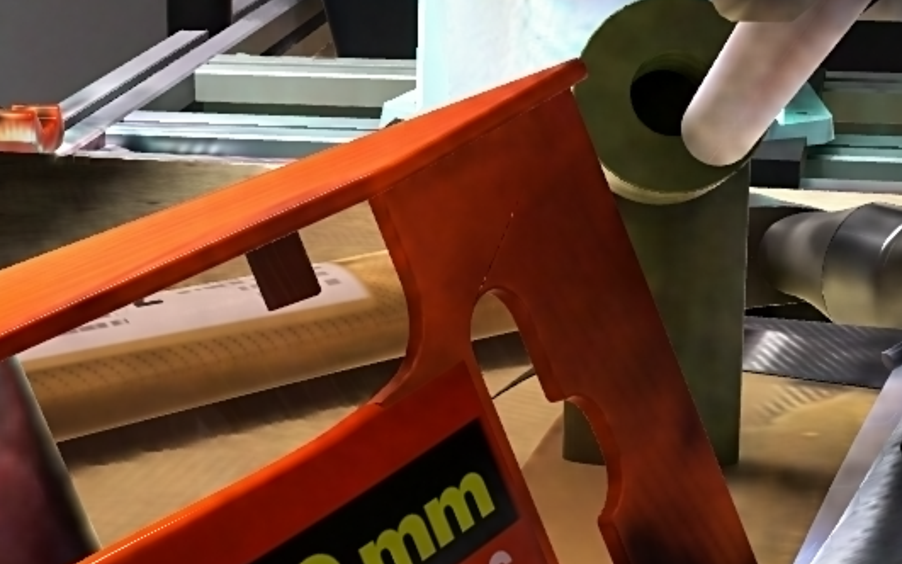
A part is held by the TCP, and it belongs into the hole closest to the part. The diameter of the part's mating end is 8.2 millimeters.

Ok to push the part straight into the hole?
No. Swing the part's back end 2.6° to the left and 6.0° toward the bottom of the picture, pivoting on its leading end. Shift the part 4.3 mm to the left and 4.9 mm toward the top of the picture. Then push it straight in.

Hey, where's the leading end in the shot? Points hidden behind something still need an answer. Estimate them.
(717,129)

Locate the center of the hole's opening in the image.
(673,92)

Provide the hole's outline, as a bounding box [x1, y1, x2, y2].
[630, 49, 717, 136]

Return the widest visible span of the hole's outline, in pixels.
88

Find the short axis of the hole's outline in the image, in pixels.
86

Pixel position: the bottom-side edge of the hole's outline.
(673,136)

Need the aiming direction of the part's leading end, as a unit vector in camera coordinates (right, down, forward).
[0.03, 0.13, 0.99]

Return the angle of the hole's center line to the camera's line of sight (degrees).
6.7

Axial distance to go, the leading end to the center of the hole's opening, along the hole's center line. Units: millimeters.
Unclear when looking along the axis: probably 0 to 14 mm. A look from the side would settle it.

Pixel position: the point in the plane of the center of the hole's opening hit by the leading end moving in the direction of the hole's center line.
(712,135)
